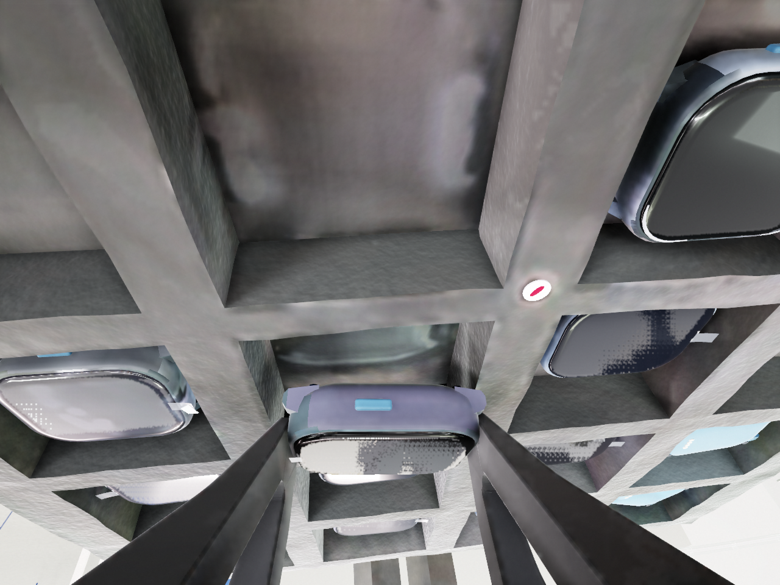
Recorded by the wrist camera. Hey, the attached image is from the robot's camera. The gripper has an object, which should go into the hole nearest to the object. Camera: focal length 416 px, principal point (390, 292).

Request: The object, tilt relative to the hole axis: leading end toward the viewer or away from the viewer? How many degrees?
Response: Toward, 9°
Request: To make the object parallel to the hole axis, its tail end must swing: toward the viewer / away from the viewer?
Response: Toward
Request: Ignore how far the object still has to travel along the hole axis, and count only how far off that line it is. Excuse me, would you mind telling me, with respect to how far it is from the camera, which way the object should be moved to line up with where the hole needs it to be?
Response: Farther from the camera
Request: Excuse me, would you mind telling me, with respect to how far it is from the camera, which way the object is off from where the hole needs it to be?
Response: Too near the camera
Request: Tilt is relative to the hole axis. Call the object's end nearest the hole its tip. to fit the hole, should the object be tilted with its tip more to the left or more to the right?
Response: left
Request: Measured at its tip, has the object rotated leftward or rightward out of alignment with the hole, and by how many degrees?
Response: Rightward, 5°
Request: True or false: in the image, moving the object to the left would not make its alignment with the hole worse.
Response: True
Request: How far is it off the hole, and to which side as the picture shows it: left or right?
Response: 3 mm to the right
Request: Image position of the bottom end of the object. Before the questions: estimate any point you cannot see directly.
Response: (382, 403)
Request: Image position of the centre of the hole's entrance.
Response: (371, 398)
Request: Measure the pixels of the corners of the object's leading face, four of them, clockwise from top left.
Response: (304, 376), (467, 379), (441, 423), (312, 423)
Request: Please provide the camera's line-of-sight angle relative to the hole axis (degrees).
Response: 59°
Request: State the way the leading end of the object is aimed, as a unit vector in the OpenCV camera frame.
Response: [-0.03, -0.81, 0.59]
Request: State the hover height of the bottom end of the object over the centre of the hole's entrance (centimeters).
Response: 0.3 cm
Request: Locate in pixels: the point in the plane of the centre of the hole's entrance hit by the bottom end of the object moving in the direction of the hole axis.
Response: (381, 394)
